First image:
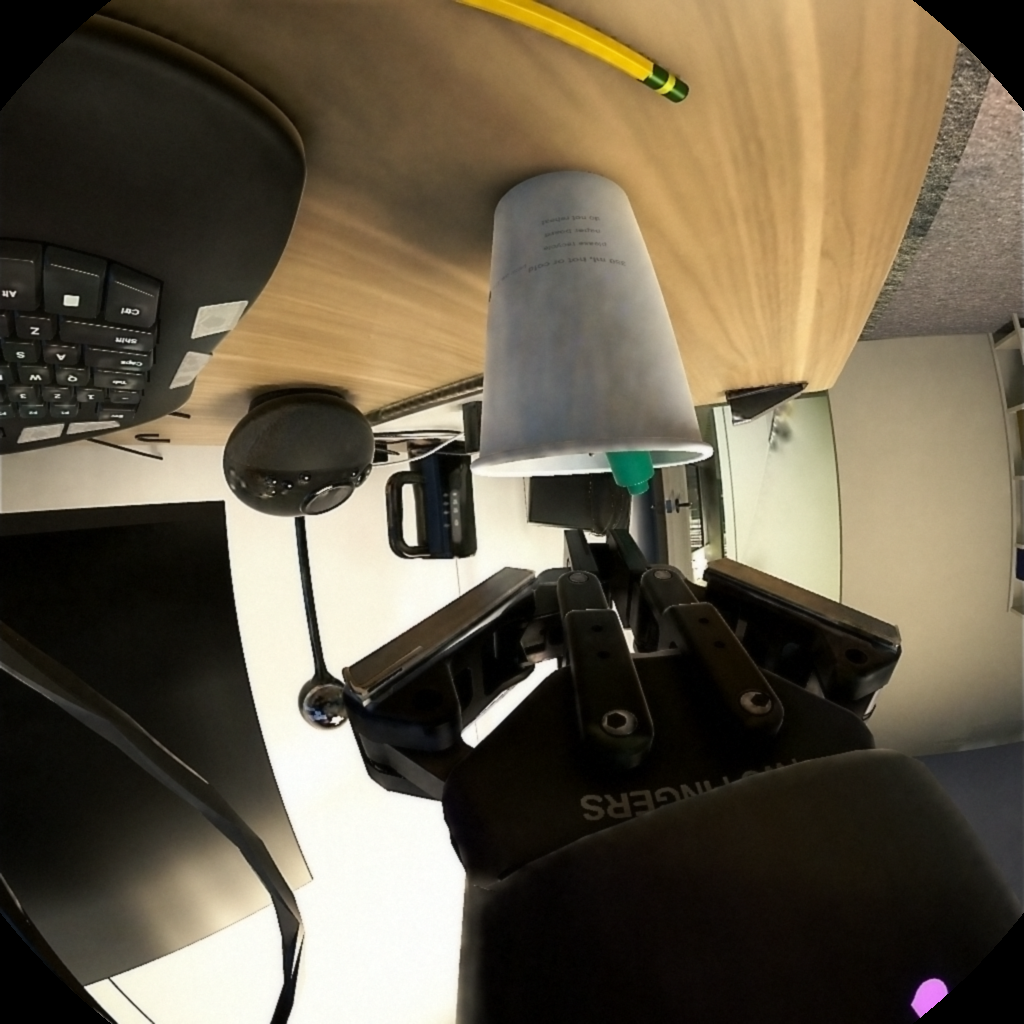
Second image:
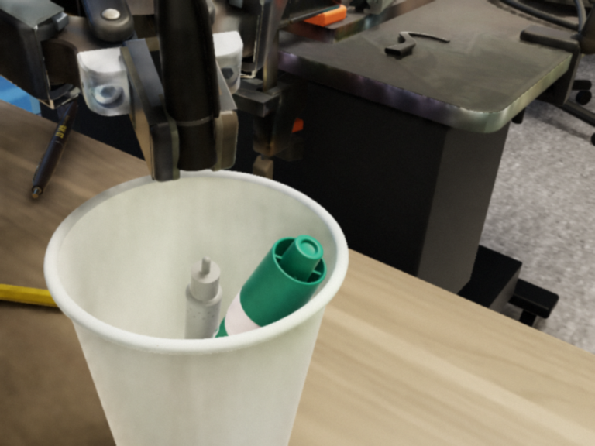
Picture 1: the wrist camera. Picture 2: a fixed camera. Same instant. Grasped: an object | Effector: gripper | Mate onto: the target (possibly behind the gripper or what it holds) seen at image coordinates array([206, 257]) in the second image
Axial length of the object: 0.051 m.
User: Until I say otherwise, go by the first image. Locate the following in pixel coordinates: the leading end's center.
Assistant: (594, 543)
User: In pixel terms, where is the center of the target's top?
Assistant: (592, 456)
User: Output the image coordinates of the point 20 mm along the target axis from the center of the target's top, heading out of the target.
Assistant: (597, 509)
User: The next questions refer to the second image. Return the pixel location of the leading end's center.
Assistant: (195, 161)
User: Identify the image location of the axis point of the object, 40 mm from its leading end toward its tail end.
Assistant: (178, 12)
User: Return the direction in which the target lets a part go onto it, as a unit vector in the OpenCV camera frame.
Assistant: [-0.06, 0.83, 0.55]
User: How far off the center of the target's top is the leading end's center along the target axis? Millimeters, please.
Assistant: 32.5 mm
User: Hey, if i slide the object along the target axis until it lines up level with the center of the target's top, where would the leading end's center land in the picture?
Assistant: (197, 256)
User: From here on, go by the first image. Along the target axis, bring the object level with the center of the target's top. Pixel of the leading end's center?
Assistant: (587, 456)
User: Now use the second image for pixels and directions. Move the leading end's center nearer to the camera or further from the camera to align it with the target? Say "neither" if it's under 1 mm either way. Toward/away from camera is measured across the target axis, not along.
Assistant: neither
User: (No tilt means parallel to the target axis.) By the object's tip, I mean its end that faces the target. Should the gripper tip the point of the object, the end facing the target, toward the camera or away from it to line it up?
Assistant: Away from it
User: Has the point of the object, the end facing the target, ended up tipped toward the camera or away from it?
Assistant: Toward the camera
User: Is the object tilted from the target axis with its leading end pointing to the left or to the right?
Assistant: right
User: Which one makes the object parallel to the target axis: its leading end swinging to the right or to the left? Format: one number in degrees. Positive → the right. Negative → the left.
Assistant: -5
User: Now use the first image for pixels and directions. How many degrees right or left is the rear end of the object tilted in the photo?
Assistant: 3° left.
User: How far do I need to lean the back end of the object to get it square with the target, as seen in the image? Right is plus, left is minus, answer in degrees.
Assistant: 3°
